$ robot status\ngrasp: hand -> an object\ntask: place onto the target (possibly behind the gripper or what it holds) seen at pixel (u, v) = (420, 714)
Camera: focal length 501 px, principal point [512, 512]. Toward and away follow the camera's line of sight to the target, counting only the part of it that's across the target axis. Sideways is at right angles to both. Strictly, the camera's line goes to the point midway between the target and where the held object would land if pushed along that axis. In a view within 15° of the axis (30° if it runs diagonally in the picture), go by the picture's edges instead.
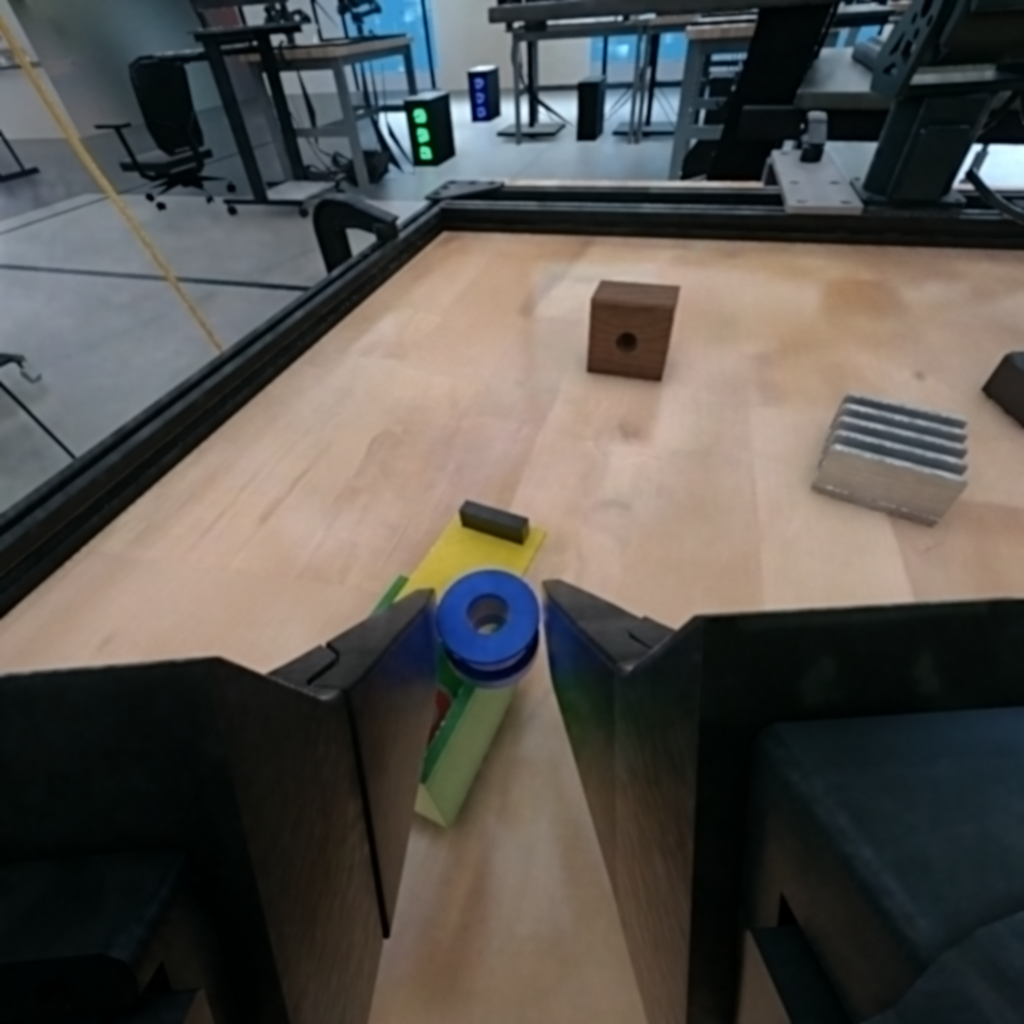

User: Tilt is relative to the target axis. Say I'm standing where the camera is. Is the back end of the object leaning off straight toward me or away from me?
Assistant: Toward

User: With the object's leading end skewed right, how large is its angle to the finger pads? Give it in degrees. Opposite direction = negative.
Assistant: 1
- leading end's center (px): [492, 642]
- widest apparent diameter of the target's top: 79 px
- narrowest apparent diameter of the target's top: 68 px
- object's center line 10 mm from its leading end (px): [489, 621]
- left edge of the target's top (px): [383, 728]
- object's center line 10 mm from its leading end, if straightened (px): [488, 616]
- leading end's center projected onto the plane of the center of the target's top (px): [502, 705]
